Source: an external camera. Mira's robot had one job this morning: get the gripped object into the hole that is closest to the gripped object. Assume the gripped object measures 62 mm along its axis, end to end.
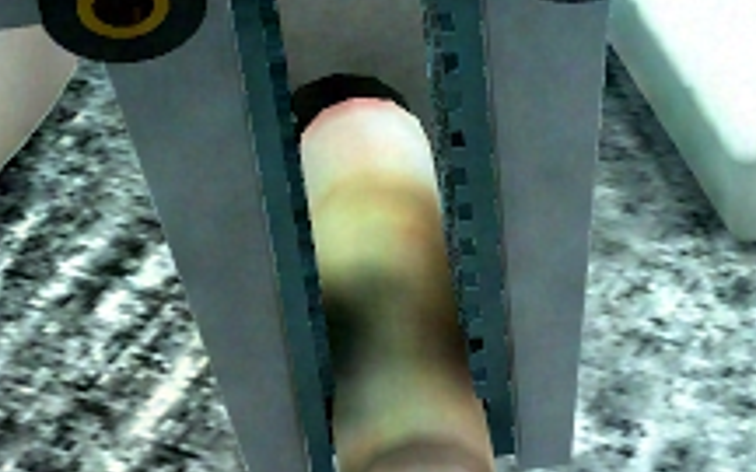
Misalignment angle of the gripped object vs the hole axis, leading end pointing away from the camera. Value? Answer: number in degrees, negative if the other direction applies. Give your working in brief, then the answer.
If it were straight, the gripped object would be seen about 37° from end-on
It's seen about 31° from end-on
Its tail end leans 37 - 31 = 6° closer to the camera, so its leading end points farther from the camera
=> 6
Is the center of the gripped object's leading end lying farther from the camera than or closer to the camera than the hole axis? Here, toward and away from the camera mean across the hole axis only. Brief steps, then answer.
Leading end at (362, 148), hole at (343, 131)
Gap along the axis ≈ 4.0 mm
Pushed straight in, it lands at (358, 123)
Its miss has a component of 6.2 px closer to the camera
Scale that way ≈ 8.18 px/mm
Offset = 6.2 / 8.18 = 0.8 mm
=> closer
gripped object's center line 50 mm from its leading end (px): (413, 452)
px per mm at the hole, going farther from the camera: 8.2
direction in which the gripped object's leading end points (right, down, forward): [-0.18, -0.56, 0.81]
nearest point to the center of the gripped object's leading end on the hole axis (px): (347, 156)
